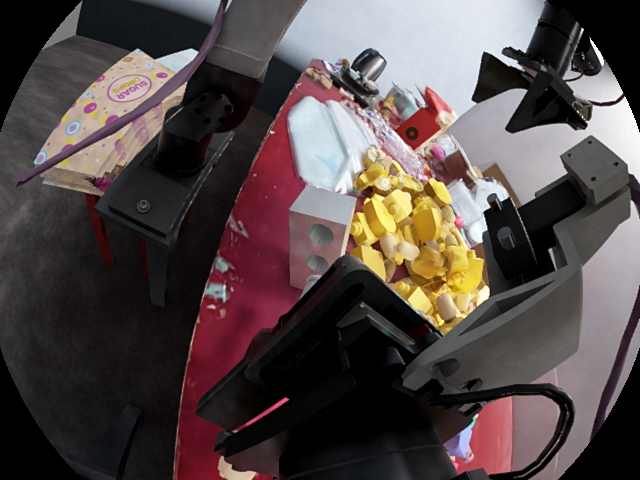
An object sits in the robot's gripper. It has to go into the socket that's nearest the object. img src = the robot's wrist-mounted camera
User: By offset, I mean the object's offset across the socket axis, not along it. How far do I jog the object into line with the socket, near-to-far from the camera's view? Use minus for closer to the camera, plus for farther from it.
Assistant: +7.8 mm
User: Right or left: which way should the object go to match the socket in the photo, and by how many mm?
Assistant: Left, 9.1 mm
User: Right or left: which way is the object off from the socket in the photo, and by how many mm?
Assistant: Right, 9.1 mm
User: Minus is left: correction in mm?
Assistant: -9.1 mm
